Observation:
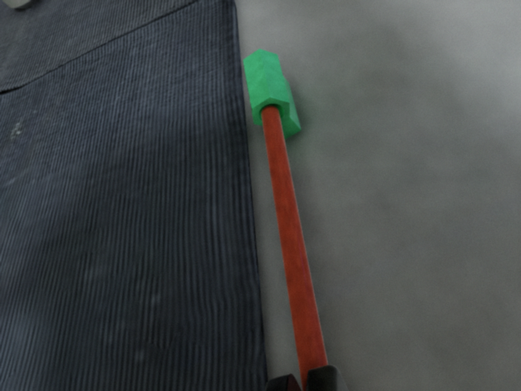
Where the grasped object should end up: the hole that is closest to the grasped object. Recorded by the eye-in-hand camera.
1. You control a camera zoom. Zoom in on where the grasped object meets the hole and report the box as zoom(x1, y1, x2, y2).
zoom(210, 60, 310, 160)
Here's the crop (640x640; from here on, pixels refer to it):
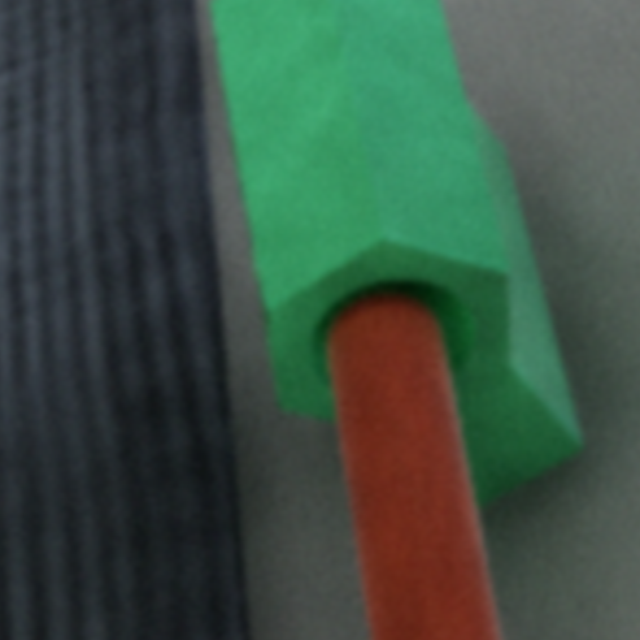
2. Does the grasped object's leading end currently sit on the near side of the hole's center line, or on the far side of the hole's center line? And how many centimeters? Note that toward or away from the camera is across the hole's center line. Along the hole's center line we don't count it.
0.2 cm to the near side
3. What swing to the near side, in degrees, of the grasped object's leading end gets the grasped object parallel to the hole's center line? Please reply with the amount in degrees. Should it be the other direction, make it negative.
5
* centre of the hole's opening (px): [392, 342]
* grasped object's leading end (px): [383, 335]
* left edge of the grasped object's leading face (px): [326, 347]
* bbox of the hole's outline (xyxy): [309, 279, 474, 403]
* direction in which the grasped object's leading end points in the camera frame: [-0.09, -0.75, 0.66]
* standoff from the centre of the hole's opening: 0.1 cm
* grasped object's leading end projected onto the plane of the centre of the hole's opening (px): [380, 325]
